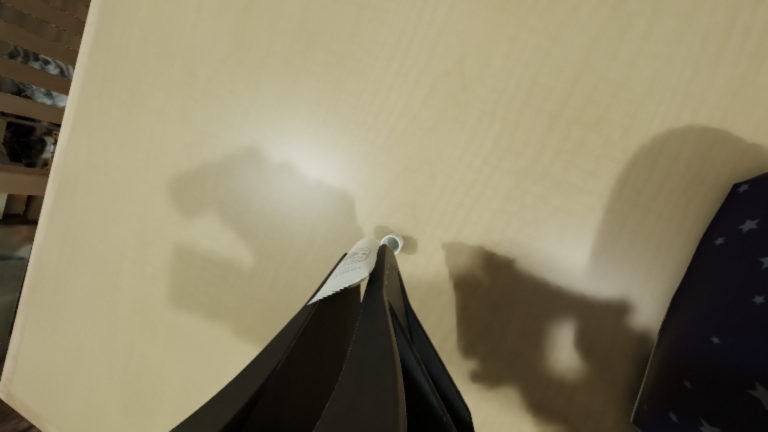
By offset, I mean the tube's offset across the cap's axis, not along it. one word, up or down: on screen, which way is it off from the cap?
up

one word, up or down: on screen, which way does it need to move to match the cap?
down

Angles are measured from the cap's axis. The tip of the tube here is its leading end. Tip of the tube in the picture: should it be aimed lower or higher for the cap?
lower
